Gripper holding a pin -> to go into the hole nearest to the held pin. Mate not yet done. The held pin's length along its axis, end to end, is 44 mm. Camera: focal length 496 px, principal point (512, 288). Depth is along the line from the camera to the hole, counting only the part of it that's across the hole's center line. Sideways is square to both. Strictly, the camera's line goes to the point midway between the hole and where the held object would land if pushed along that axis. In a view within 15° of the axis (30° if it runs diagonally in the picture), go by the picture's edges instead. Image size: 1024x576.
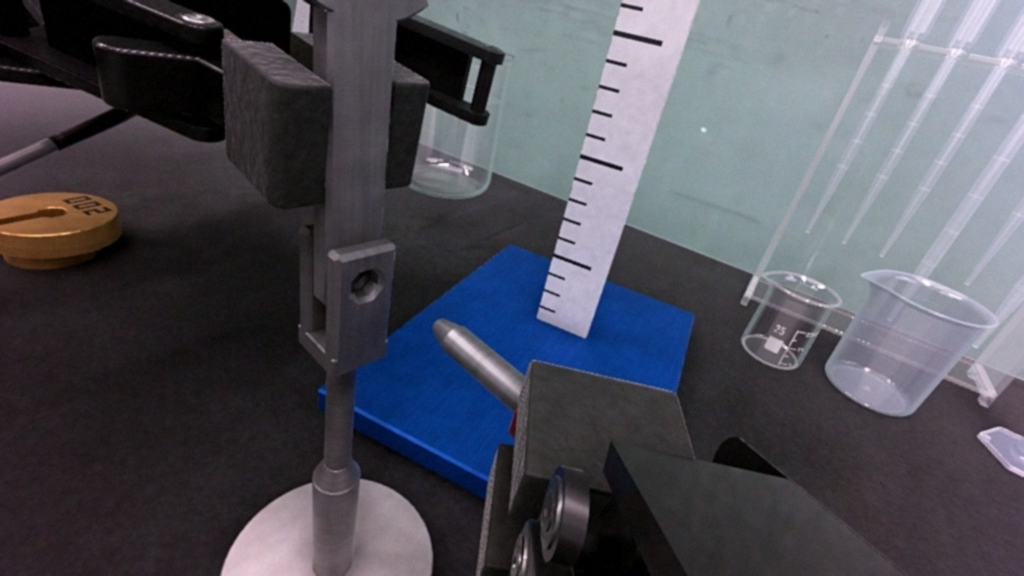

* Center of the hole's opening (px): (367, 285)
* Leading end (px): (437, 324)
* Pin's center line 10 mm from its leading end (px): (478, 359)
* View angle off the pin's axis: 56 degrees
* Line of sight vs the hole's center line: 47 degrees
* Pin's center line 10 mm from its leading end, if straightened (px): (478, 358)
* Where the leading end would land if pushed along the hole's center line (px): (384, 279)
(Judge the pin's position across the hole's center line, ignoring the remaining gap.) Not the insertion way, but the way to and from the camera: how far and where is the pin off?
2.2 mm too far from the camera
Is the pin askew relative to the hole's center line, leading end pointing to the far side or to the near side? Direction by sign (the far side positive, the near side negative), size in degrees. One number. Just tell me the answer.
-1
